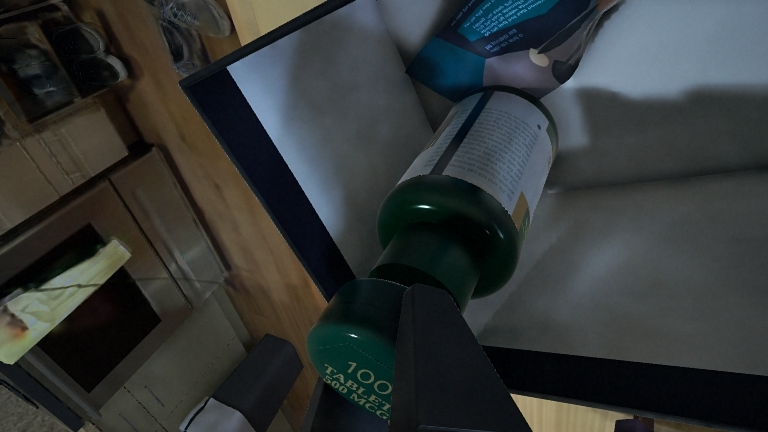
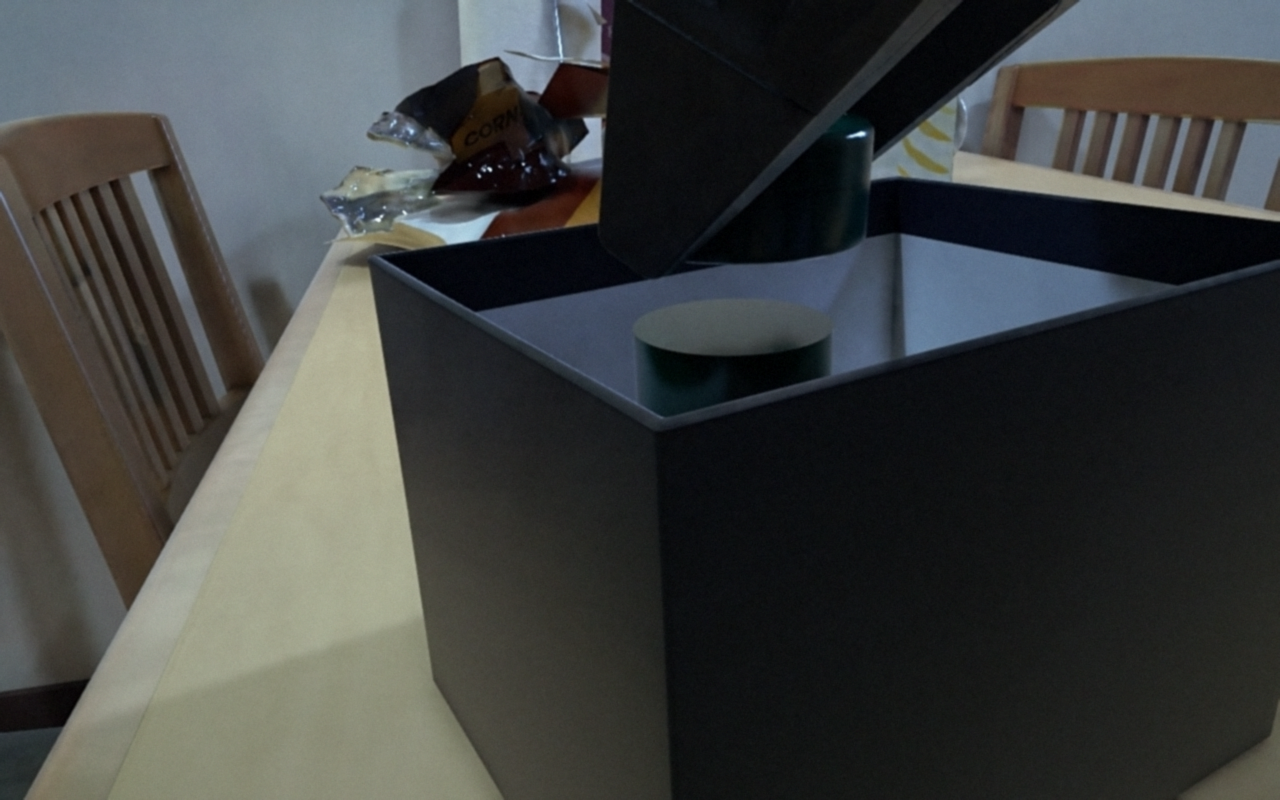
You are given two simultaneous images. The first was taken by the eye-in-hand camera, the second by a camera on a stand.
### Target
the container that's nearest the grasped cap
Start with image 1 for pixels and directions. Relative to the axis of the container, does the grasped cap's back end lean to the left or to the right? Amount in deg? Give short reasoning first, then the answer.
Leading end at (397, 327)
10 mm back along its center line: (382, 356)
If it were straight, that would be at (382, 356)
The difference has a component of 0.8 px to the right
At about 3.82 px/mm, that's 0.8 / 3.82 = 0.2 mm
Its back end leans asin(0.2 / 10) = 1° that way, so its leading end points to the left
So: 1° right

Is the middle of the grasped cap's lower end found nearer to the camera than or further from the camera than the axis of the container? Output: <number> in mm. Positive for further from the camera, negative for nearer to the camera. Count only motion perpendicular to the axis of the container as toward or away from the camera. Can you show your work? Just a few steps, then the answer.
Image 1: leading end at (397, 327), container at (412, 300)
Image 2: leading end at (734, 238), container at (732, 324)
Let g be the gap along the axis, d the offset away from image 1's camera, and s the offset to the right in image 1
s ≈ -0.1 mm
In image 1 it looks 8.5 mm out along the axis: 0.83 g + 0.56 d = 8.5
In image 2 it looks 13.2 mm out along the axis: 0.96 g - 0.28 d - 0.04 s = 13.2
Solving: g = 12.7 mm, d = -3.6 mm
So: -3.6

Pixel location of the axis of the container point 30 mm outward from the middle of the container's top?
(367, 385)

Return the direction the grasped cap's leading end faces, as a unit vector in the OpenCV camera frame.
[0.42, -0.61, 0.67]

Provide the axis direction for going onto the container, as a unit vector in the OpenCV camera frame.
[0.44, -0.61, 0.66]

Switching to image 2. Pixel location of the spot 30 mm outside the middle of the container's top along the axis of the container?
(730, 123)

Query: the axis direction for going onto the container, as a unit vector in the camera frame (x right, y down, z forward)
[0.04, 0.93, 0.35]

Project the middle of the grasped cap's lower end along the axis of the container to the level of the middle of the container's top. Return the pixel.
(734, 317)

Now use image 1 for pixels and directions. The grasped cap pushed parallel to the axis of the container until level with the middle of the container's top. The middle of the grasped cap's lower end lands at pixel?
(415, 294)

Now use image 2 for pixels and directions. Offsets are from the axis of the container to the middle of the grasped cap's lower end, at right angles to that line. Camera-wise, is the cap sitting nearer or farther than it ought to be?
farther

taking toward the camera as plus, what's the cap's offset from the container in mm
-3.6 mm

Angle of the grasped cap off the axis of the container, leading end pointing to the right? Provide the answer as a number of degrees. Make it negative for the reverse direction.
-1

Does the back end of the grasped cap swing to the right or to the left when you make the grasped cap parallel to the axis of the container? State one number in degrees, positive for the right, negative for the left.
-1
